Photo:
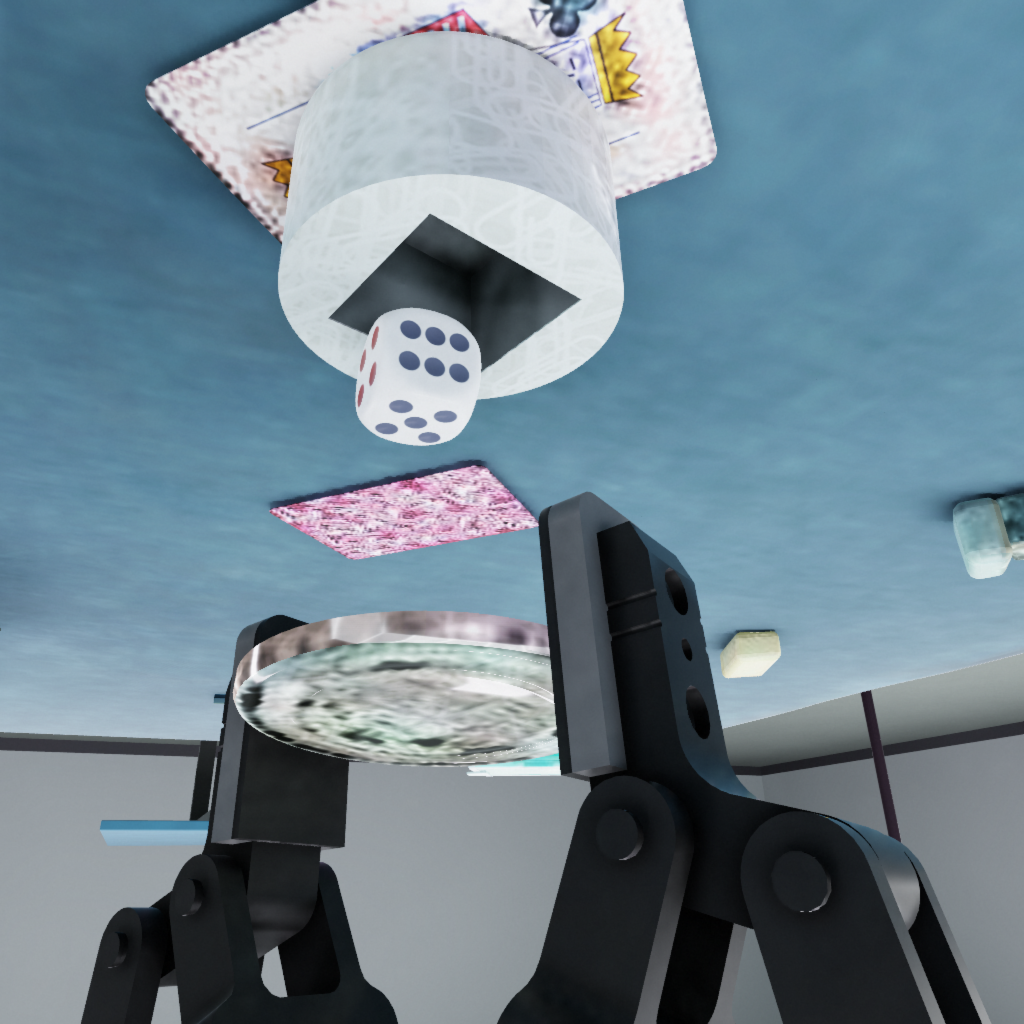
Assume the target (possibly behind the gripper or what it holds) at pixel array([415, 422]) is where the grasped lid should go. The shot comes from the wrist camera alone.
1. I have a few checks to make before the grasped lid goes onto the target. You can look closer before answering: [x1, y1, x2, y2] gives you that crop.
[120, 230, 720, 830]
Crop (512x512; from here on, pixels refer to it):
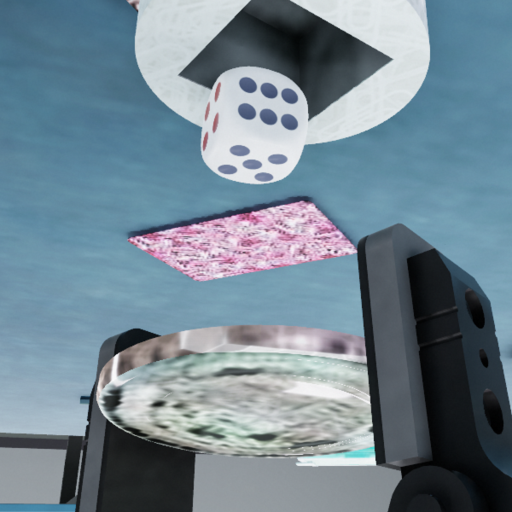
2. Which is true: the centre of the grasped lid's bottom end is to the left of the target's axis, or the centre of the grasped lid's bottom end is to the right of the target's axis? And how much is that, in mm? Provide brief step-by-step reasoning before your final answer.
Leading end at [269, 394], target at [251, 164]
Gap along the axis ≈ 43.1 mm
Pushed straight on, it lands at [273, 187]
Its miss has a component of 22.7 px to the right
Scale that way ≈ 4.97 px/mm
Offset = 22.7 / 4.97 = 4.6 mm
=> 4.6 mm right
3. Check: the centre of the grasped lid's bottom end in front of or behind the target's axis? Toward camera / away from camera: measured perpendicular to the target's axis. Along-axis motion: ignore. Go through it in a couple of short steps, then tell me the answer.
Leading end at [269, 394], target at [251, 164]
Gap along the axis ≈ 43.1 mm
Pushed straight on, it lands at [273, 187]
Its miss has a component of 22.7 px away from the viewer
Scale that way ≈ 2.44 px/mm
Offset = 22.7 / 2.44 = 9.3 mm
=> Behind
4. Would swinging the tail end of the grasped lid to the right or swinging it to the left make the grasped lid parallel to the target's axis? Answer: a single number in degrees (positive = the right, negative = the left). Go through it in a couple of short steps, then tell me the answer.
Leading end at [269, 394]
10 mm back along its center line: [267, 450]
If it were straight, that would be at [268, 451]
The difference has a component of 1.1 px to the left
At about 5.7 px/mm, that's 1.1 / 5.7 = 0.2 mm
Its tail end leans asin(0.2 / 10) = 1° that way, so its leading end points to the right
=> 1
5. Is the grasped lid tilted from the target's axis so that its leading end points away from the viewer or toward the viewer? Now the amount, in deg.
8° away
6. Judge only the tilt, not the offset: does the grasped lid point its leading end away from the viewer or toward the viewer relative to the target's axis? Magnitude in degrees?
8° away
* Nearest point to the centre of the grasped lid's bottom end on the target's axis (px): [243, 383]
